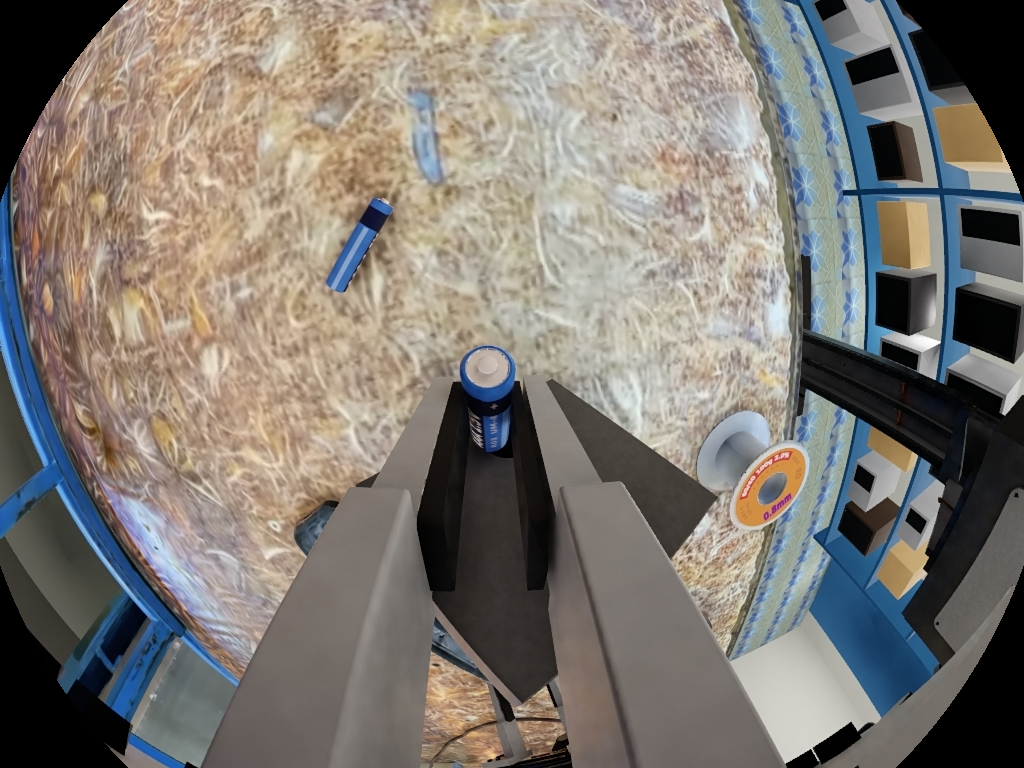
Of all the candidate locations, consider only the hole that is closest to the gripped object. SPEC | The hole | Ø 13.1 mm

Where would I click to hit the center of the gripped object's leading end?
(490, 435)
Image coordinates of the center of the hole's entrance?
(506, 440)
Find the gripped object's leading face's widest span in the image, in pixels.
36 px
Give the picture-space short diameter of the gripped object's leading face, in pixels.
34 px
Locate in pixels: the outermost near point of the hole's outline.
(506, 458)
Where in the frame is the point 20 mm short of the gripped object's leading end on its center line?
(489, 410)
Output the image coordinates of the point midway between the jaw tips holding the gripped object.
(488, 406)
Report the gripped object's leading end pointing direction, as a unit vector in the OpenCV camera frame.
[-0.04, 0.42, 0.91]
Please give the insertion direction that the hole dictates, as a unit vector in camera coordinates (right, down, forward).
[-0.04, 0.77, 0.63]
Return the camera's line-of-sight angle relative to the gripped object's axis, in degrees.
17°
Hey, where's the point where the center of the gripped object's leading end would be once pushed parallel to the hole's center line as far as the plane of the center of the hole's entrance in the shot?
(490, 440)
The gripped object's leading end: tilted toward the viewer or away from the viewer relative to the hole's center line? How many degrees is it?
Away, 26°
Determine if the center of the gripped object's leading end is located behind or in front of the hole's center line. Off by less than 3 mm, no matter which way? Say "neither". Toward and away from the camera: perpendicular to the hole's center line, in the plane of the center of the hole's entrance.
neither
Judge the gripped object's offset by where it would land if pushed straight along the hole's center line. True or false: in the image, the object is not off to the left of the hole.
False
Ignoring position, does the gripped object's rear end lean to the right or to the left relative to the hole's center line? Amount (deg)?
0°
